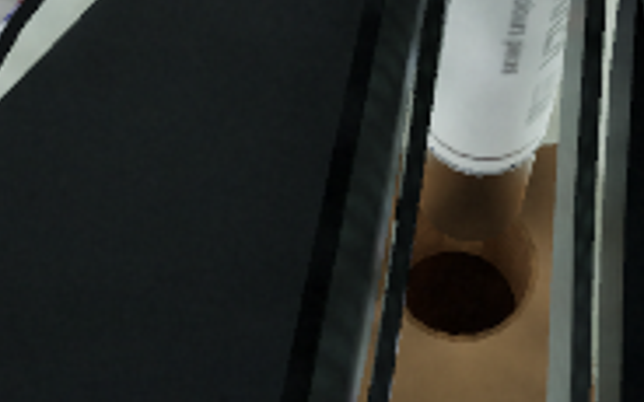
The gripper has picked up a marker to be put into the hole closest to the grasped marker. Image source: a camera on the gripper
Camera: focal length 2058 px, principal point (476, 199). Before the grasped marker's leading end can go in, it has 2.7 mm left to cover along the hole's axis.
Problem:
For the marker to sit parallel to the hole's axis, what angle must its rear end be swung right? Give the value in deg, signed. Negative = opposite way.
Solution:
0
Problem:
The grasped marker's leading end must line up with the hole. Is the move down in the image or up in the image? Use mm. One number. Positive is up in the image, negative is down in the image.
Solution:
-6.8
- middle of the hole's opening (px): (461, 266)
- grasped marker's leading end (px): (470, 191)
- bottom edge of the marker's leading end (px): (470, 243)
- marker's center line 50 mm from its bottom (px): (496, 25)
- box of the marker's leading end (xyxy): [418, 141, 523, 242]
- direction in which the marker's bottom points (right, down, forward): [-0.04, 0.24, 0.97]
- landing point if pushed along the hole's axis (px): (469, 198)
